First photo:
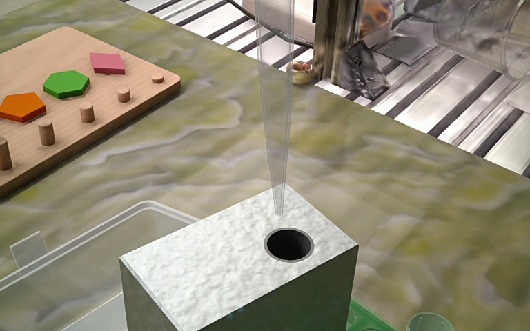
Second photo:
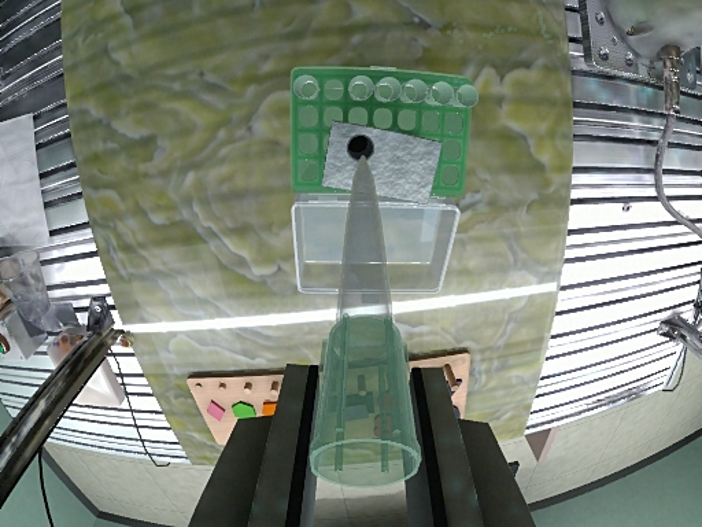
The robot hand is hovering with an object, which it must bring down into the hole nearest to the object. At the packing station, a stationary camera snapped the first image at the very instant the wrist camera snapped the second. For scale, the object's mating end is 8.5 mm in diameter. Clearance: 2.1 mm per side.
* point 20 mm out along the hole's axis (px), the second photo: [363, 151]
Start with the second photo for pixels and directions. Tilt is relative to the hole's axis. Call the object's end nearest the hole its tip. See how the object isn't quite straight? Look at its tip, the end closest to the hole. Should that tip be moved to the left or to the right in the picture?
Left
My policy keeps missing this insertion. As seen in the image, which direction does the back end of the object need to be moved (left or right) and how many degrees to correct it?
Right, 3 degrees
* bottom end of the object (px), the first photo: [279, 214]
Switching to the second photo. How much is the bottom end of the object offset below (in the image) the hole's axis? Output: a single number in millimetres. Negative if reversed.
3.9
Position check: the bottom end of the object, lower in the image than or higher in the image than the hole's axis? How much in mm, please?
lower, 3.9 mm
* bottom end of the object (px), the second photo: [363, 157]
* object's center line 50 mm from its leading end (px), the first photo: [275, 44]
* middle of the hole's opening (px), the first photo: [288, 244]
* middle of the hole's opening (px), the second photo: [360, 147]
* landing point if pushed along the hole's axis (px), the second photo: [361, 155]
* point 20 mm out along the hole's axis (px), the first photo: [293, 190]
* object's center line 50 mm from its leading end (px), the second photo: [363, 191]
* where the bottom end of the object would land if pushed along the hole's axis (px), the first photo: [277, 239]
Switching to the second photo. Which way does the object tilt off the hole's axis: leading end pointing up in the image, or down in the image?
up
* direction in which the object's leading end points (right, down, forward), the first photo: [0.03, 0.87, 0.49]
